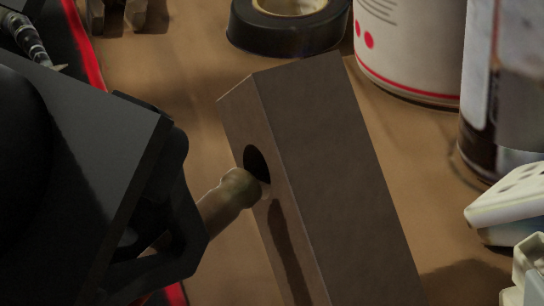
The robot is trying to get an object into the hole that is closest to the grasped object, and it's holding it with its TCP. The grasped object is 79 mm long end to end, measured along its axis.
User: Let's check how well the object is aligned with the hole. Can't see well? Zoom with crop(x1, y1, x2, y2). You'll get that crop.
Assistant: crop(150, 100, 330, 280)
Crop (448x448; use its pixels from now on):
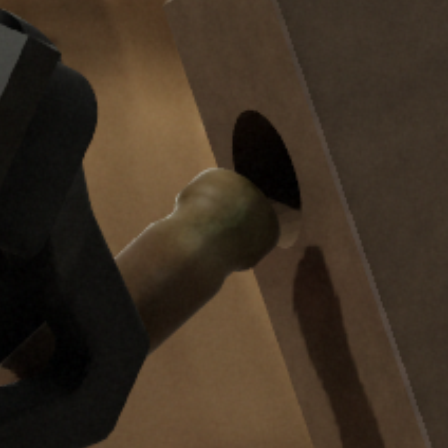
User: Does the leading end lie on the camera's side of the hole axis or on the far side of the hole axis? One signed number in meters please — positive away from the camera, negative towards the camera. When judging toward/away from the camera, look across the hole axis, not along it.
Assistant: -0.0036
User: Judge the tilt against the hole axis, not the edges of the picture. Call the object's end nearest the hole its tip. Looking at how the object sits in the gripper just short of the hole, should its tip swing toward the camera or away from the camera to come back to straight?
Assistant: Its tip should swing 15° toward the camera.
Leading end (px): (242, 205)
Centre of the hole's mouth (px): (266, 178)
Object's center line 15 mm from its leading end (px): (173, 274)
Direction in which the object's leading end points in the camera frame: [0.58, -0.58, 0.57]
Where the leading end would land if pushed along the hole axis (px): (281, 193)
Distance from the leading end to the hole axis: 0.0044 m
